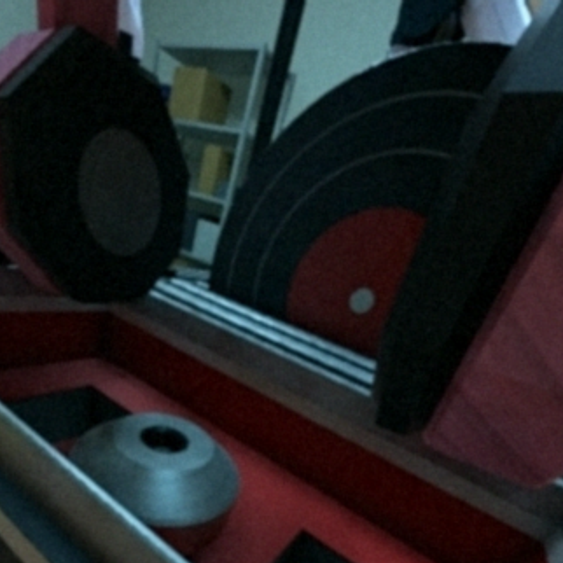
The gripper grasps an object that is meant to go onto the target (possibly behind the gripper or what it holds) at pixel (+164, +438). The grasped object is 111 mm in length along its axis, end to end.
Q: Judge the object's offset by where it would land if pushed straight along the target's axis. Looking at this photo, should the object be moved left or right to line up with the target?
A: It should be moved left.

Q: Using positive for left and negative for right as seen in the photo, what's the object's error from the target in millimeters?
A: -7.2 mm

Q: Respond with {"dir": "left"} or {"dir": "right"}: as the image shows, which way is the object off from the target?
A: {"dir": "right"}

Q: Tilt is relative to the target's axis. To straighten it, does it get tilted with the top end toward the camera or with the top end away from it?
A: Top toward

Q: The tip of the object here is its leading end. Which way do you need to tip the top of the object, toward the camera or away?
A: toward

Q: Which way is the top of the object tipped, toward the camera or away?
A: away

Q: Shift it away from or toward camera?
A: Toward

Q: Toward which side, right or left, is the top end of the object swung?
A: left

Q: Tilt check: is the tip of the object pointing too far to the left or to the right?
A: right

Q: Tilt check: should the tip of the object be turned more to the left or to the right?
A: left
